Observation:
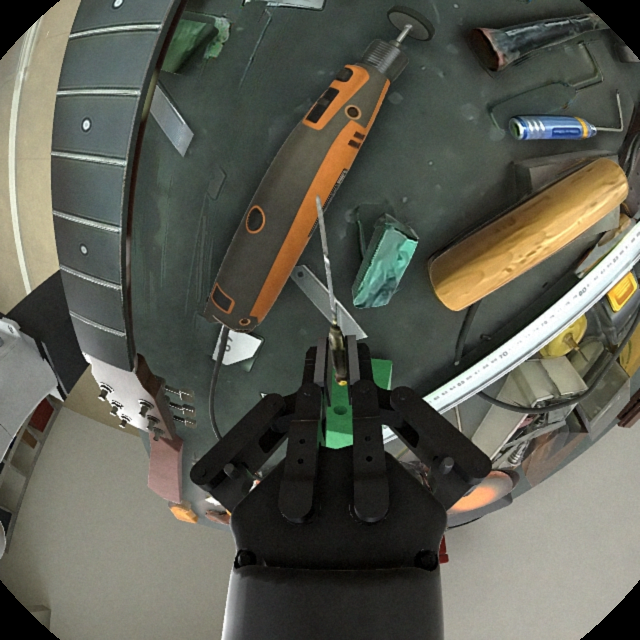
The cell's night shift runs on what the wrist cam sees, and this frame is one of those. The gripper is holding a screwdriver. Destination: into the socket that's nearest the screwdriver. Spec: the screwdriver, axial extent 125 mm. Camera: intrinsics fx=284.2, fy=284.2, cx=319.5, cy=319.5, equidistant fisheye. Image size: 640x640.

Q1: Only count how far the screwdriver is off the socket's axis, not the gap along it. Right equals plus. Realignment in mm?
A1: -3.5 mm
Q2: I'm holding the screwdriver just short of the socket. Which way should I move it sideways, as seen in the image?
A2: Left.
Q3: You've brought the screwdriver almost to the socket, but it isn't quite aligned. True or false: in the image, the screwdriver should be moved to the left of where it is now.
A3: True
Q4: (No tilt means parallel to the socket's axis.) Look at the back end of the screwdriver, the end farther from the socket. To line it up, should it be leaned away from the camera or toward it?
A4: Away
